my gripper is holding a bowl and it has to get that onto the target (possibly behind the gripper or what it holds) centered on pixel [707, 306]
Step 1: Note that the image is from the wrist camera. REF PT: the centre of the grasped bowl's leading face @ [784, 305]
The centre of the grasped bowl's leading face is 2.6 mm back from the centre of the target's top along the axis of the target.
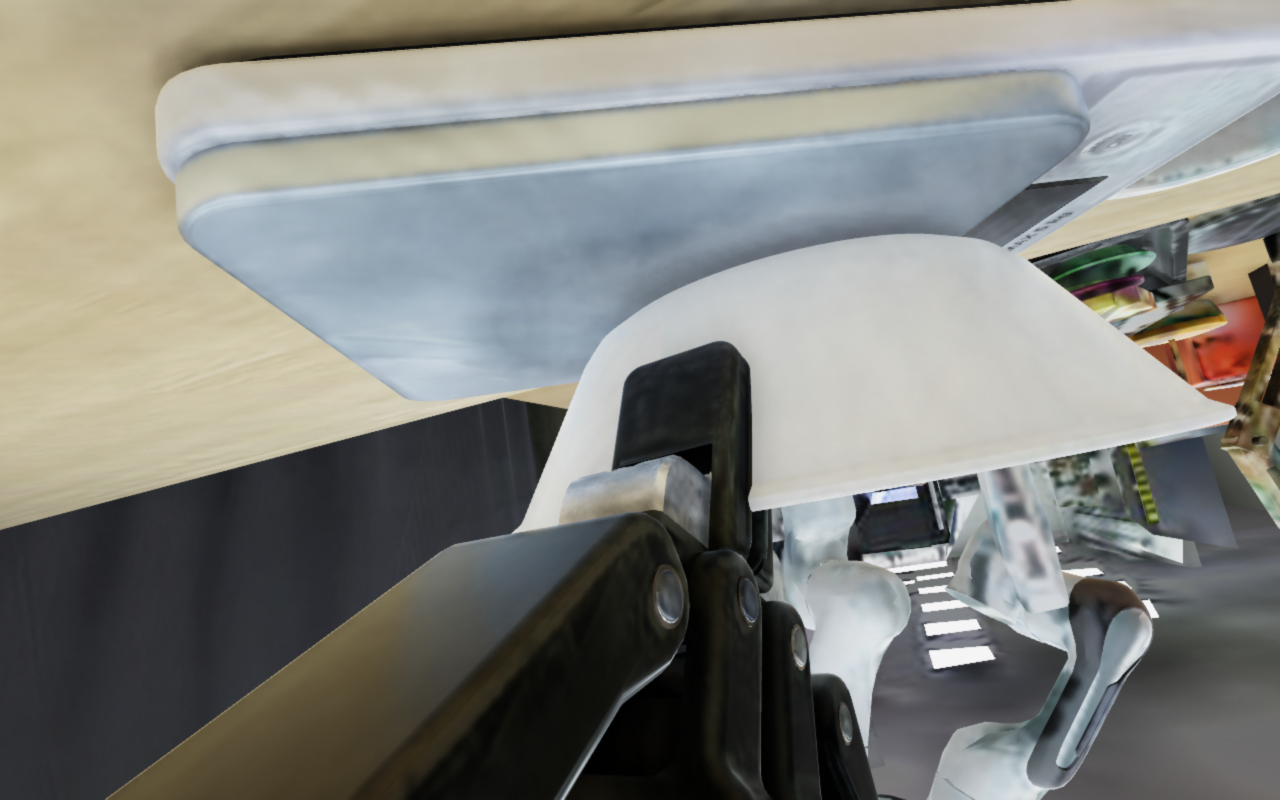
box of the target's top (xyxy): [417, 109, 1136, 393]
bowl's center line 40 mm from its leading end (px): [817, 453]
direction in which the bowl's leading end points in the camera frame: [-0.18, -0.97, 0.15]
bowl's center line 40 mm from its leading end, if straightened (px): [817, 453]
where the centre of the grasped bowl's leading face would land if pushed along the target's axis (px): [782, 295]

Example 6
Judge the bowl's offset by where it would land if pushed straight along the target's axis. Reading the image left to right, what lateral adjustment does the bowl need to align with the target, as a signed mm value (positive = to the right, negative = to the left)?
-19.8 mm

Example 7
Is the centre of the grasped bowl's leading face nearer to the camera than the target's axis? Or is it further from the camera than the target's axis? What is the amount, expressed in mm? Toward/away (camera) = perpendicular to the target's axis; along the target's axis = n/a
further, 5.8 mm

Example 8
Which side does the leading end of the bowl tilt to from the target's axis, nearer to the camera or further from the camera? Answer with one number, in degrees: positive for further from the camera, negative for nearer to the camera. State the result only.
-1
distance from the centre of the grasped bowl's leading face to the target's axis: 20.6 mm
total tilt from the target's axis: 1°
